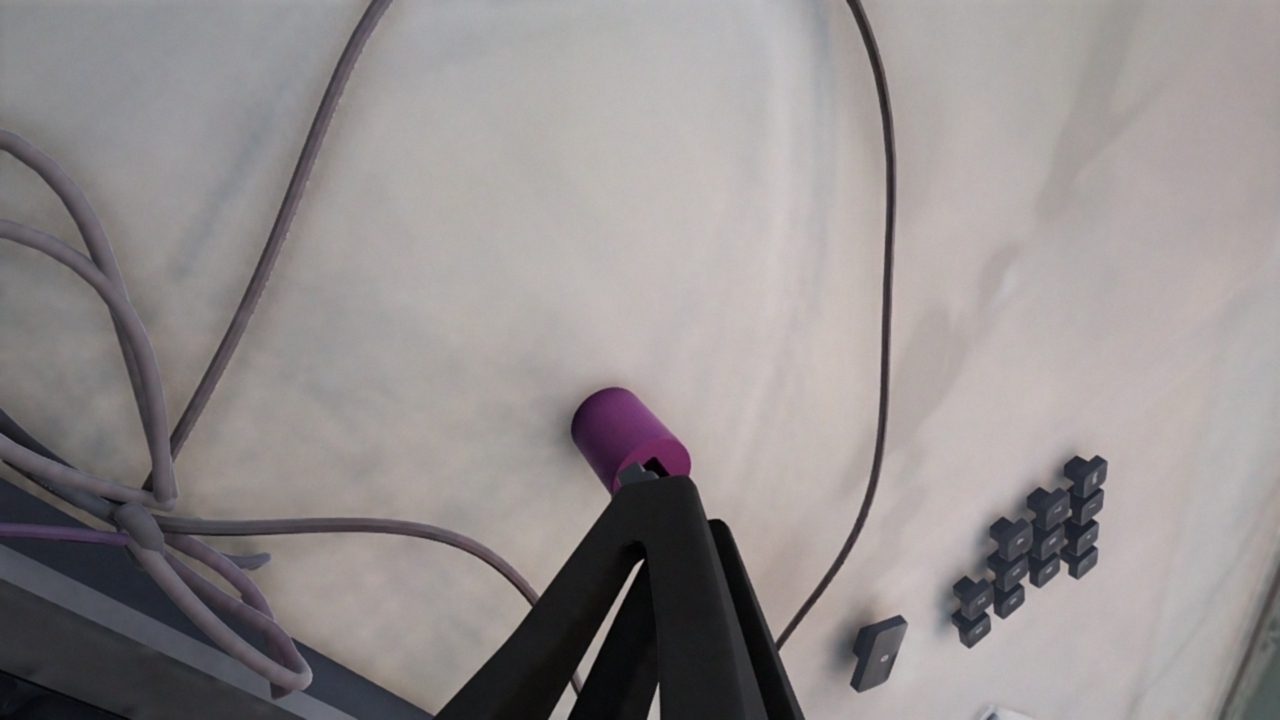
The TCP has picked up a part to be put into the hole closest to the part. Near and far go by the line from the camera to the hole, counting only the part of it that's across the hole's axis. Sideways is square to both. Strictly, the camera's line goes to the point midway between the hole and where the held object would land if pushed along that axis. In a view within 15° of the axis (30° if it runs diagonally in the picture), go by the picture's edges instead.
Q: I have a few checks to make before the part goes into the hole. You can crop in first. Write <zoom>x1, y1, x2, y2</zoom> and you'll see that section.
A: <zoom>530, 370, 710, 550</zoom>
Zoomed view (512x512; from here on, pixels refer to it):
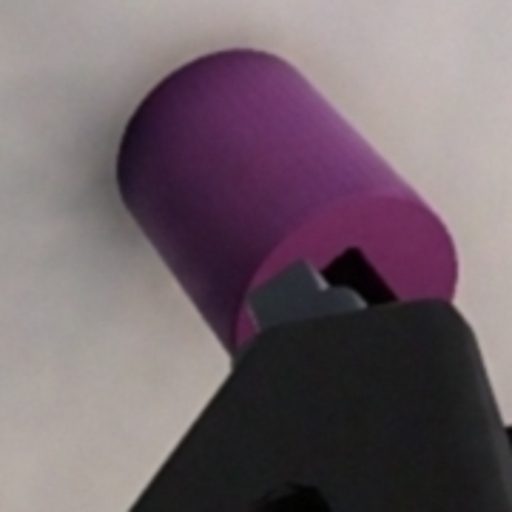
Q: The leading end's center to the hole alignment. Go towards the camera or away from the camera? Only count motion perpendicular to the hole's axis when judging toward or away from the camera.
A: Away
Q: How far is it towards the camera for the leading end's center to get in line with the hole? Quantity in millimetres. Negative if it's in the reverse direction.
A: -9.1
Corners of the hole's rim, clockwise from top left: (288, 297), (354, 242), (409, 312), (345, 365)
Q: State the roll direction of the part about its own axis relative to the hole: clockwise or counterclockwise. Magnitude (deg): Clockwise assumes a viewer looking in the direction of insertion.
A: 1° counterclockwise
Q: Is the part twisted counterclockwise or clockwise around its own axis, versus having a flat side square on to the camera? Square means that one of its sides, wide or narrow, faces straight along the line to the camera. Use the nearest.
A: Counterclockwise
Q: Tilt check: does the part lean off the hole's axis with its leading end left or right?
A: Right
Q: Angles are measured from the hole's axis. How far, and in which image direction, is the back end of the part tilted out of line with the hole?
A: 9° to the left
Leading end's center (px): (300, 308)
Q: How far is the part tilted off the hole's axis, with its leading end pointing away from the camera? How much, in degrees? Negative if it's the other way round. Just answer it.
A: 0
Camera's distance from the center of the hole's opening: 14.6 cm
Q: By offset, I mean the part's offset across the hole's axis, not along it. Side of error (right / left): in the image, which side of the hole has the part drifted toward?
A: Left
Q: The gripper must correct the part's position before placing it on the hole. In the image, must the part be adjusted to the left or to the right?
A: To the right
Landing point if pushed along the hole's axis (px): (265, 264)
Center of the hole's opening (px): (350, 305)
